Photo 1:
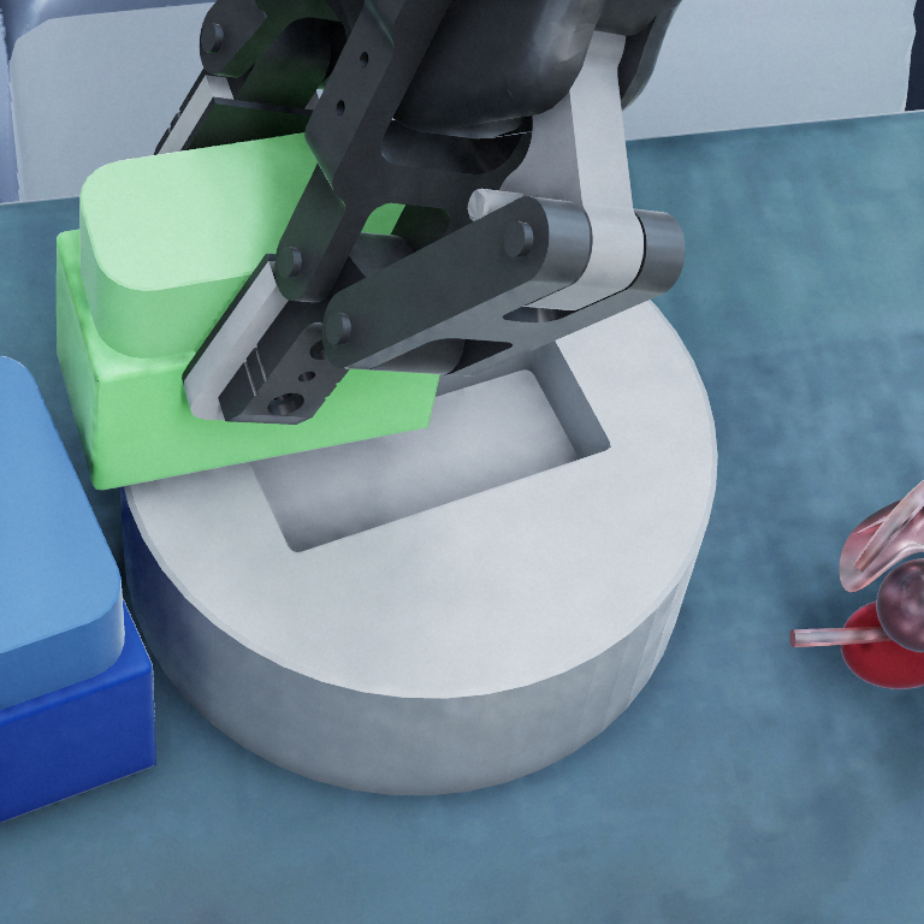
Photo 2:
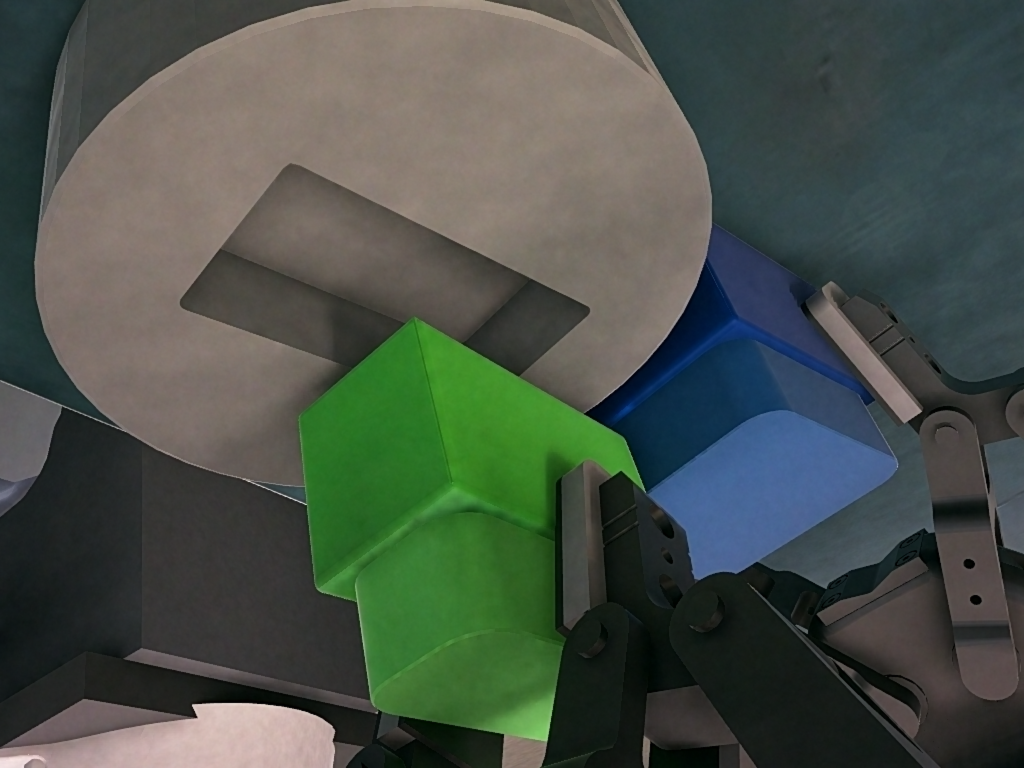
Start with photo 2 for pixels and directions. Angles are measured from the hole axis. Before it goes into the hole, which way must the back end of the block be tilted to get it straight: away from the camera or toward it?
The back end must be tilted 2.8° away from the camera.
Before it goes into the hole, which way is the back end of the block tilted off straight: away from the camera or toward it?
The back end is tilted 2.8° toward the camera.
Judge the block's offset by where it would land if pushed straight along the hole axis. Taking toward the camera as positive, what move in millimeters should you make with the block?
33 mm
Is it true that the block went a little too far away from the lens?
Yes
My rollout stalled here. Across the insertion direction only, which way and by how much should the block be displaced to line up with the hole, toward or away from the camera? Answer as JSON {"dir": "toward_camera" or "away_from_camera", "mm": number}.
{"dir": "toward_camera", "mm": 33}
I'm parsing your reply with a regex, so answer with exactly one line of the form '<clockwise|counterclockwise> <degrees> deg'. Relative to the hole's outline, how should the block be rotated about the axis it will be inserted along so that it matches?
counterclockwise 6.5 deg
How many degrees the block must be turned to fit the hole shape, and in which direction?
6.5° counterclockwise
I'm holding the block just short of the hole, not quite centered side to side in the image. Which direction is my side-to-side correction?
Leftward.
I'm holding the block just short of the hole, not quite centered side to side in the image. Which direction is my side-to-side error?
Rightward.
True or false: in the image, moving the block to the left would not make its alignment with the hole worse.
True
